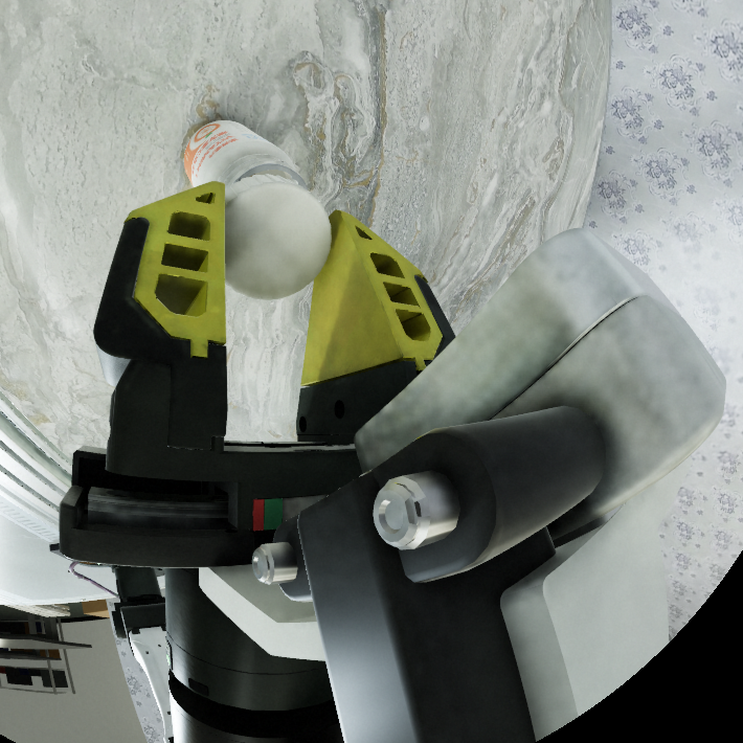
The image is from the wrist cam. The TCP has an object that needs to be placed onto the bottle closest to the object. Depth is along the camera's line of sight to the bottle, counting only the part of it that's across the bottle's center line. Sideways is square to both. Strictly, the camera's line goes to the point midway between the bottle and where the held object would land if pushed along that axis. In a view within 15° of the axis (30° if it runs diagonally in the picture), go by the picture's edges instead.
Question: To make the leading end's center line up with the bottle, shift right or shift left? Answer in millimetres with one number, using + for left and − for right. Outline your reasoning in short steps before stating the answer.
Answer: Leading end at (263, 231), bottle at (267, 208)
Gap along the axis ≈ 11.1 mm
Pushed straight on, it lands at (253, 219)
Its miss has a component of 17.5 px left
Scale that way ≈ 2.61 px/mm
Offset = 17.5 / 2.61 = 6.7 mm
So: -6.7
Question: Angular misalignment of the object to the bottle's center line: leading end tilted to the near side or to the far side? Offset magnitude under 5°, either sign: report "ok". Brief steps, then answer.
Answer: If it were straight, the object would be seen about 33° from end-on
It's seen about 21° from end-on
Its back end leans 33 - 21 = 12° to the near side, so its leading end points to the far side
So: far side
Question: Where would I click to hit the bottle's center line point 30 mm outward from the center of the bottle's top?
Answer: (299, 244)
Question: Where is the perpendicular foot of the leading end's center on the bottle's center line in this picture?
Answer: (278, 220)
